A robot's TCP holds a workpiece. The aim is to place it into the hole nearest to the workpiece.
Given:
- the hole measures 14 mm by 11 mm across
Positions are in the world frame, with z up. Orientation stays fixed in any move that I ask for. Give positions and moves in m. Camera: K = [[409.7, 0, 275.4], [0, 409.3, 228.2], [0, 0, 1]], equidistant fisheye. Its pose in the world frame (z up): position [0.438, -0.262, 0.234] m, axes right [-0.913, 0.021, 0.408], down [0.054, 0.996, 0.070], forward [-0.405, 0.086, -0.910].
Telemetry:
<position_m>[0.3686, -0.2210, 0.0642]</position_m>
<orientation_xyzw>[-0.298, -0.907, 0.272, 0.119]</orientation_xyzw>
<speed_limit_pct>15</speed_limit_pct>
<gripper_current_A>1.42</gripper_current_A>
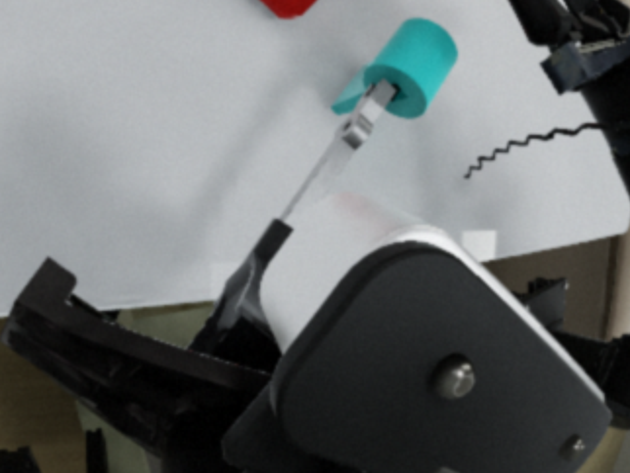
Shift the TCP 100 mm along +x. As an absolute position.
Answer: [0.4686, -0.2210, 0.0642]
